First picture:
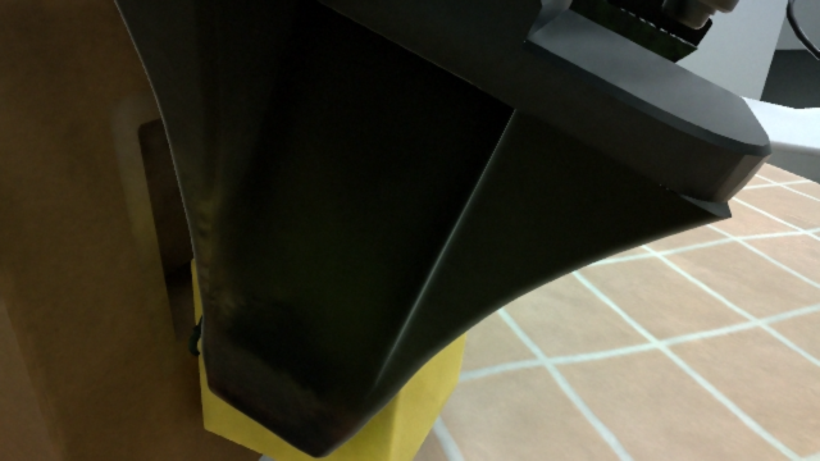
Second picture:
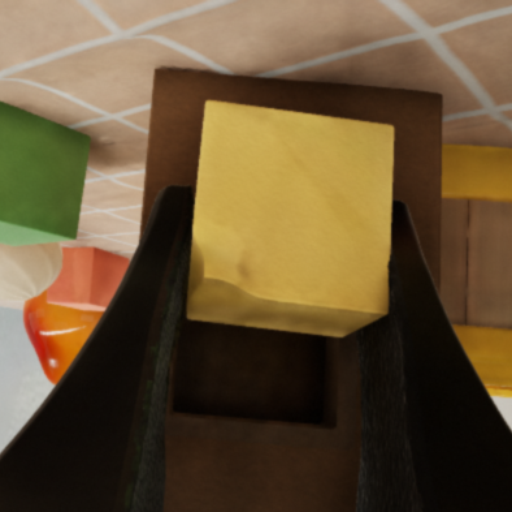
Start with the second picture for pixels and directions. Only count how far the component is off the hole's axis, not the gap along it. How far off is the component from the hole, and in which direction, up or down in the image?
19 mm up
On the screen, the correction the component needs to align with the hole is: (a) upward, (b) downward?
(b) downward
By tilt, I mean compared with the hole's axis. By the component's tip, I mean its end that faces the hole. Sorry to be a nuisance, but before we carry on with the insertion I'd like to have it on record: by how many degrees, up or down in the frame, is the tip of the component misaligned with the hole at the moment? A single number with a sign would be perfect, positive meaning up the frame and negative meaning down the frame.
-4°
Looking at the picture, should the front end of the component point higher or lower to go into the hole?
higher
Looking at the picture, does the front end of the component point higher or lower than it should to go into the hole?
lower
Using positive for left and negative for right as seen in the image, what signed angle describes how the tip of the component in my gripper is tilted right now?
2°
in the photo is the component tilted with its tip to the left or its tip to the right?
left
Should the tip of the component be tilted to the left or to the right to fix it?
The tip should be tilted to the right.
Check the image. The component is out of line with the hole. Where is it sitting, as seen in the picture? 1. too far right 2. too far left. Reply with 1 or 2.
1
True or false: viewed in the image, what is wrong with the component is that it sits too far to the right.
True
